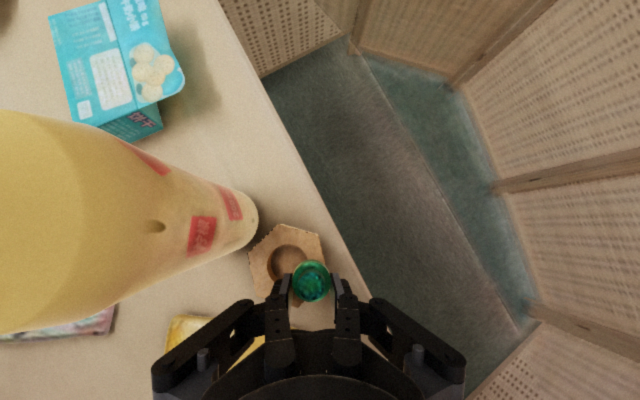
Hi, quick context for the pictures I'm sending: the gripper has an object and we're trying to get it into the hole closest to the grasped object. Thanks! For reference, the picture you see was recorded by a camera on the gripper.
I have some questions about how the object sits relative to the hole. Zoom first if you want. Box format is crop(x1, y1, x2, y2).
crop(270, 210, 420, 360)
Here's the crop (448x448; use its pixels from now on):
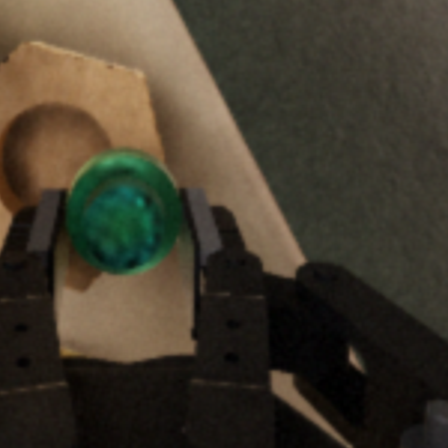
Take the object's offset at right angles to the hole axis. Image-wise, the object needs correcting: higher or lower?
Higher
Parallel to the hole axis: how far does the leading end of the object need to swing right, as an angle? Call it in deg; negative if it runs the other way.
1
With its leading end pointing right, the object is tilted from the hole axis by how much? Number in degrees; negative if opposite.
-1
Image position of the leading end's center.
[124, 202]
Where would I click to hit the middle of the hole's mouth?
[53, 165]
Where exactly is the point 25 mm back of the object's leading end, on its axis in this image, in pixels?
[123, 224]
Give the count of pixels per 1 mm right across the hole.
3.4
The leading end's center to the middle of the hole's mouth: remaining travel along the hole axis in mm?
Hard to tell from nearly end-on: roughly 0 to 11 mm. A look from the side would help.
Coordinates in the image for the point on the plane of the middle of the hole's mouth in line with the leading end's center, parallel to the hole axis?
[124, 200]
